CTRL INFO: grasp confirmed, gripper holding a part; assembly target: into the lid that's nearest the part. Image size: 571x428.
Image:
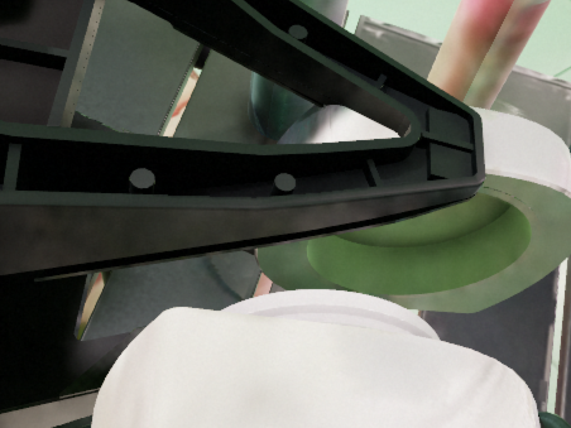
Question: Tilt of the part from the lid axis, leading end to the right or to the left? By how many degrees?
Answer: 0°
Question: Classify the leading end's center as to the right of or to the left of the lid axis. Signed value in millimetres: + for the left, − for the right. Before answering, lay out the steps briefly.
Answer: Leading end at [313, 367], lid at [418, 249]
Gap along the axis ≈ 25.4 mm
Pushed straight in, it lands at [308, 207]
Its miss has a component of 106.0 px to the left
Scale that way ≈ 6.18 px/mm
Offset = 106.0 / 6.18 = 17.2 mm
=> 17.2
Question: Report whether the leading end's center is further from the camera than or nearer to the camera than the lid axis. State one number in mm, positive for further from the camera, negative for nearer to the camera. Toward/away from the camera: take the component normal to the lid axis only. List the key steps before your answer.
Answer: Leading end at [313, 367], lid at [418, 249]
Gap along the axis ≈ 25.4 mm
Pushed straight in, it lands at [308, 207]
Its miss has a component of 49.6 px nearer to the camera
Scale that way ≈ 3.01 px/mm
Offset = 49.6 / 3.01 = 16.5 mm
=> -16.5
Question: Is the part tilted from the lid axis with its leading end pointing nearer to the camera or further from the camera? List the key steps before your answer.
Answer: If it were straight, the part would be seen about 71° from end-on
It's seen about 59° from end-on
Its rear end leans 71 - 59 = 12° nearer to the camera, so its leading end points further from the camera
=> Further
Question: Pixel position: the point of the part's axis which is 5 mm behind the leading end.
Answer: [313, 400]
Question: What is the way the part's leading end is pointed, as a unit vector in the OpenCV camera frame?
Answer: [-0.02, -0.72, 0.69]
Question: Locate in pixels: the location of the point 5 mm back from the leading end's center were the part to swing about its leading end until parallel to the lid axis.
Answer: [314, 403]
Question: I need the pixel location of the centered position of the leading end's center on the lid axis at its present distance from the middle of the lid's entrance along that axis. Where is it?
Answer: [434, 396]
